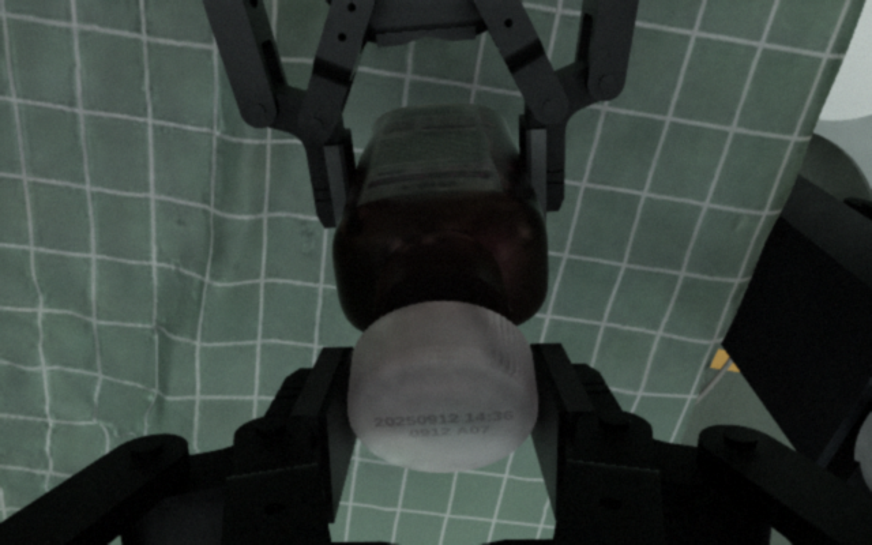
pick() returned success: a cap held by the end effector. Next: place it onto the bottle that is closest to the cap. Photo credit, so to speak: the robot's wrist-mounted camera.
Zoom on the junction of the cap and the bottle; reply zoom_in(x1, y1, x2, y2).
zoom_in(310, 170, 600, 460)
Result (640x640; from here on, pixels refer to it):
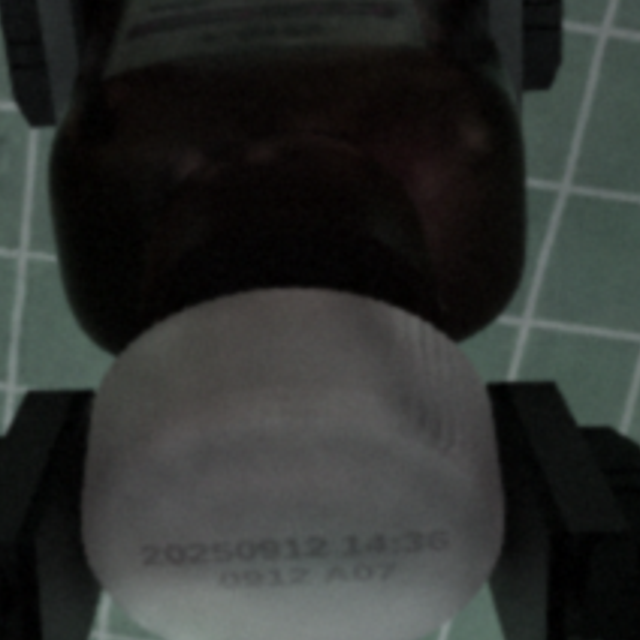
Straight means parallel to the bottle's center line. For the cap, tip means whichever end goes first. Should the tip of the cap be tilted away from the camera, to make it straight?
Yes
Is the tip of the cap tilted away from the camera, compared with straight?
No
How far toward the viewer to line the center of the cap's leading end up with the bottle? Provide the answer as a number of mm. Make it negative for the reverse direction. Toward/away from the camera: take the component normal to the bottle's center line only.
2.9
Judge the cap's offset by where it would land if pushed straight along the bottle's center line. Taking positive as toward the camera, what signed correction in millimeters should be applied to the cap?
+2.9 mm
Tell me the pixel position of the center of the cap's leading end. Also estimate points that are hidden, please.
(291, 431)
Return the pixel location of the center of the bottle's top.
(290, 360)
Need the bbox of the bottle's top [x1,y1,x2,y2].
[132, 218, 449, 488]
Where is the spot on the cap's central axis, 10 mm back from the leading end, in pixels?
(292, 507)
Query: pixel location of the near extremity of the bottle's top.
(288, 217)
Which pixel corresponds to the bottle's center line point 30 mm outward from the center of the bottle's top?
(293, 534)
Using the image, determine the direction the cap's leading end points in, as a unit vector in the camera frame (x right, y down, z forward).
[-0.01, -0.65, 0.76]
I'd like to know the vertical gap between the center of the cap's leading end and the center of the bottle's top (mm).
9.3 mm
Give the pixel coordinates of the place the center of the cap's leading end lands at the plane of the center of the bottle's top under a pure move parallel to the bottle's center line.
(290, 382)
